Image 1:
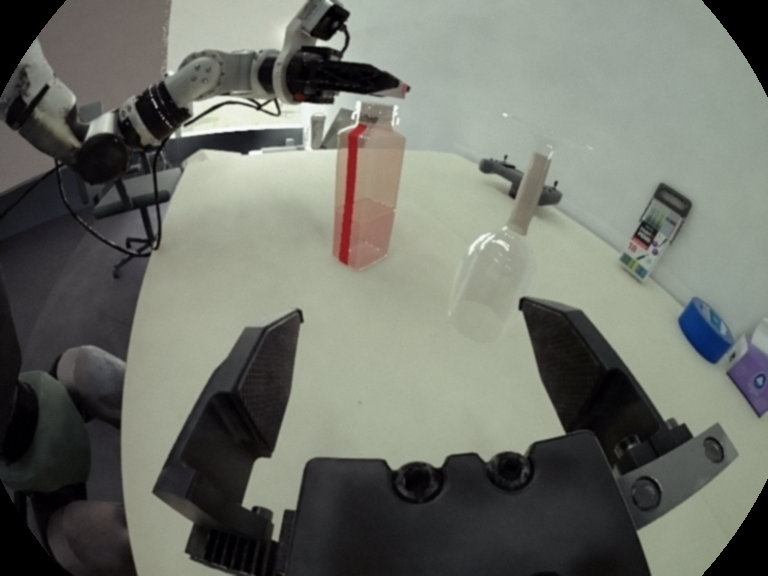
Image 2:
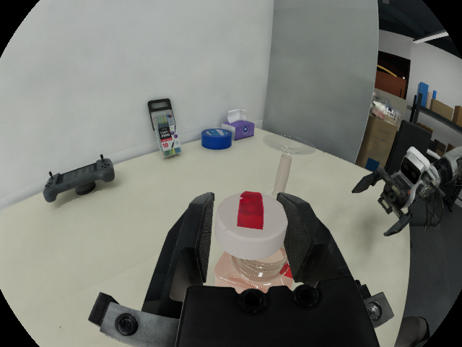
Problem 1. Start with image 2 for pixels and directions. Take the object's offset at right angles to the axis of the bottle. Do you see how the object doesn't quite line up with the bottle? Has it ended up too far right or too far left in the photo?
It's ended up too far left.

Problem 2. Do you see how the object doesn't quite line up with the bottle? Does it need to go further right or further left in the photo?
It needs to go further right.
